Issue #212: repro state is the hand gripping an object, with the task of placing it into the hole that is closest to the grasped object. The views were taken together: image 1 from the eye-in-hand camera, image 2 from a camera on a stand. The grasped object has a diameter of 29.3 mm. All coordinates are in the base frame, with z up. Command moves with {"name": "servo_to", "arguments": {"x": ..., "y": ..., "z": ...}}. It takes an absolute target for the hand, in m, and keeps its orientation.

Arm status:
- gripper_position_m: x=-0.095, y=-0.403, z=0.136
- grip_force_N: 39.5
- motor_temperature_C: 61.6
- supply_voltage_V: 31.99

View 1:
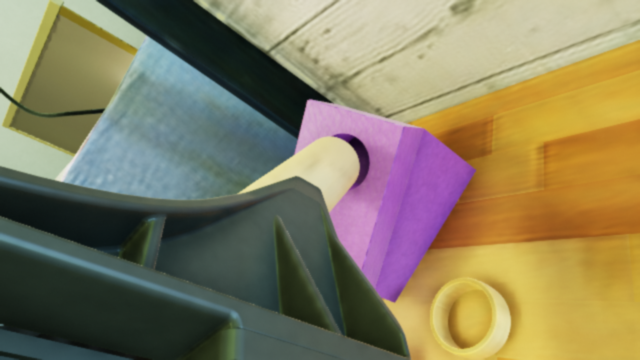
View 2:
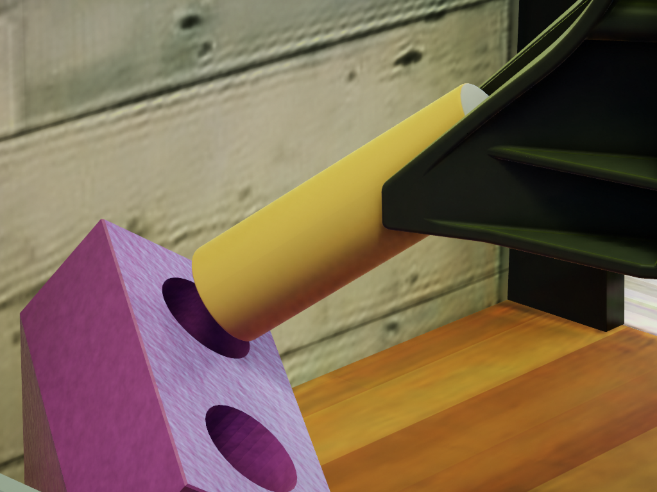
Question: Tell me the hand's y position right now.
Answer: -0.403 m
